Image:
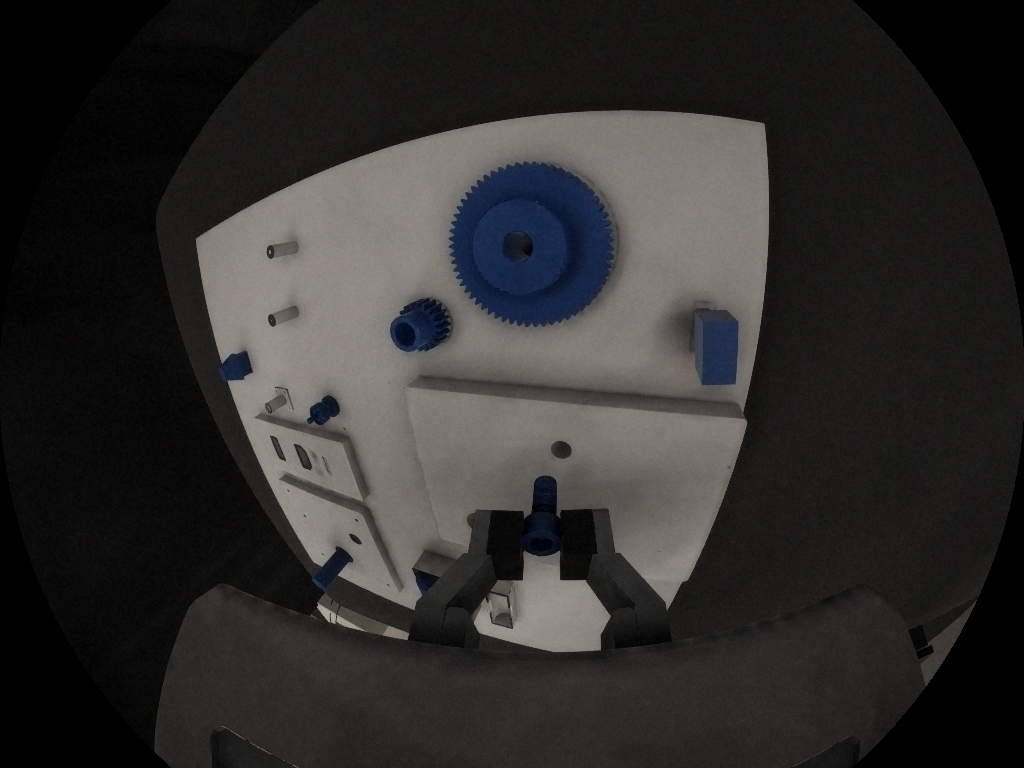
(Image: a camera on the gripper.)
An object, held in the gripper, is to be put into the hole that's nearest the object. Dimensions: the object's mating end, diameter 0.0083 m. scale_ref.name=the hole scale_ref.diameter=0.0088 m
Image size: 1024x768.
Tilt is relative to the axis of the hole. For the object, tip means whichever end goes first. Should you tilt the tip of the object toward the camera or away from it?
toward

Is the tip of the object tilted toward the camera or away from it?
away

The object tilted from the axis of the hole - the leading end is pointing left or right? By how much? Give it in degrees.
Left, 11°

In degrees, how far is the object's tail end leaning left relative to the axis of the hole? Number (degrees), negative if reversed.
-11

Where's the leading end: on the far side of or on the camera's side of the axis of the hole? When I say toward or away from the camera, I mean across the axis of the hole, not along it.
Camera's side

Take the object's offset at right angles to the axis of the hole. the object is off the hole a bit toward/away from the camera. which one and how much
toward, 3 mm

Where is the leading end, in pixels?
(545, 482)

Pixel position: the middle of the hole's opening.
(561, 450)

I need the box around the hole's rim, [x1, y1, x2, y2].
[551, 441, 571, 458]

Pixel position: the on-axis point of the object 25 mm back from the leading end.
(541, 535)

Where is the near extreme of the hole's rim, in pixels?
(564, 442)

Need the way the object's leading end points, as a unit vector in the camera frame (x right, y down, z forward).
[0.12, -0.42, 0.90]

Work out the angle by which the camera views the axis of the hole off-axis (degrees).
37°

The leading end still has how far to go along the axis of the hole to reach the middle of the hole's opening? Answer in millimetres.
26 mm

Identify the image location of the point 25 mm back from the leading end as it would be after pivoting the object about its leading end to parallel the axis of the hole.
(525, 532)

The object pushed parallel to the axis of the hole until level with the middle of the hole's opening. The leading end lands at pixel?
(560, 444)

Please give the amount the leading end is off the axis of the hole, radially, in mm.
3 mm
